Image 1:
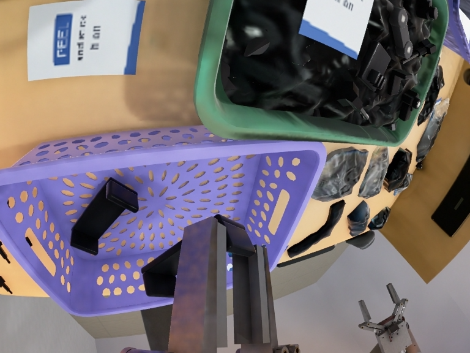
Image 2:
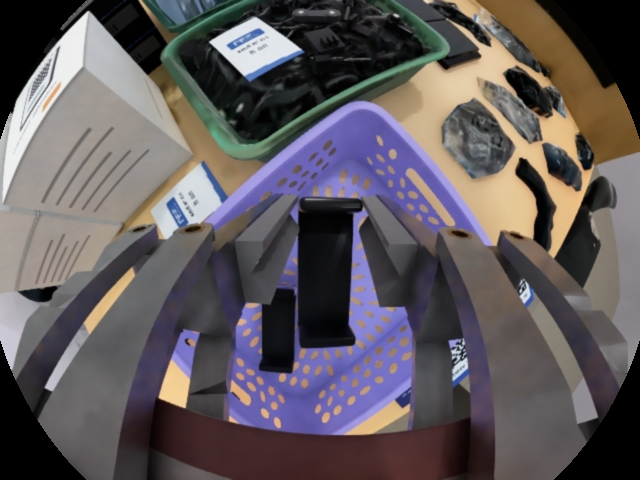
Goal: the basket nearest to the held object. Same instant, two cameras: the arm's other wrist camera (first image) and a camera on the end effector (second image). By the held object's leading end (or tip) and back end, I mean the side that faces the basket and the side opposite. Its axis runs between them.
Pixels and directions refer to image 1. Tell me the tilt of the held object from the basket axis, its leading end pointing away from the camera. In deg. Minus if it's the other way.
-8

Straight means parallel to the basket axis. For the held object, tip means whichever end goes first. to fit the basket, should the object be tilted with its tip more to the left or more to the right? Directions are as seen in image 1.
left

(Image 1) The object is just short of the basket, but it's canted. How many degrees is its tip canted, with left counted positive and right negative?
-2°

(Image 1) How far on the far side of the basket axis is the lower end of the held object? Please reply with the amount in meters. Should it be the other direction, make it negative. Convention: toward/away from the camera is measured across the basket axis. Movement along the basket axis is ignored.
-0.018

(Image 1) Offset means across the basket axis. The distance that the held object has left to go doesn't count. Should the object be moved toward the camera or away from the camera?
away from the camera
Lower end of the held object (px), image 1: (189, 248)
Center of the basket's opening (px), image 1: (169, 259)
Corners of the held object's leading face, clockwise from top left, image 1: (139, 268), (217, 212), (244, 224), (170, 273)
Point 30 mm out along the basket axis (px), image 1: (180, 294)
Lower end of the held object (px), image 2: (324, 269)
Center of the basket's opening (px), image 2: (329, 306)
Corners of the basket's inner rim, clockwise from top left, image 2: (139, 308), (365, 100), (503, 275), (294, 455)
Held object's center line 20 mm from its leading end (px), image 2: (330, 278)
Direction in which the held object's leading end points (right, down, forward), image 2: [-0.12, -0.09, 0.99]
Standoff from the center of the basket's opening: 0.008 m
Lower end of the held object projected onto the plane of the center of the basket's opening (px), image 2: (323, 267)
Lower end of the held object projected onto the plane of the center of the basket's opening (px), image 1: (186, 240)
